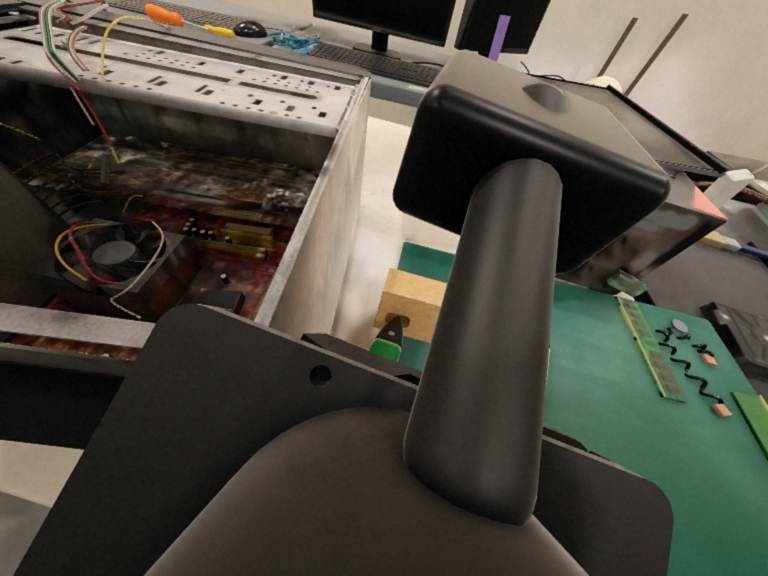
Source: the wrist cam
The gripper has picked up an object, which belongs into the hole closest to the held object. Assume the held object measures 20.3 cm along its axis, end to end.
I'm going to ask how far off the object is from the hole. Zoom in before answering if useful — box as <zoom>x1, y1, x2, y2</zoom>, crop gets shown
<zoom>350, 280, 450, 380</zoom>
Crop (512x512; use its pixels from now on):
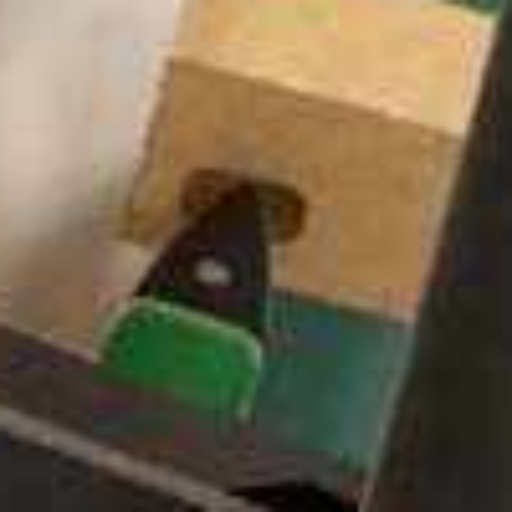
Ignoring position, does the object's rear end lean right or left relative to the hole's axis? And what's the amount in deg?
Left, 7.3°
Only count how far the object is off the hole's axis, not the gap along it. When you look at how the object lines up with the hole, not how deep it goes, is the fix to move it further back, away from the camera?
Yes
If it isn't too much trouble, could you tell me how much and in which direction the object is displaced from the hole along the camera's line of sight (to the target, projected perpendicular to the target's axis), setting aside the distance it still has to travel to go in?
5.6 mm toward the camera
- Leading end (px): x=249, y=186
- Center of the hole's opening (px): x=243, y=206
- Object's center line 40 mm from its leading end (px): x=185, y=350
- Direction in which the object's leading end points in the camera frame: [0.27, -0.49, 0.83]
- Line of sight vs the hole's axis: 39.5°
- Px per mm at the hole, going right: 5.8
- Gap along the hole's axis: 1.1 mm
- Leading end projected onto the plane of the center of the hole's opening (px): x=250, y=182
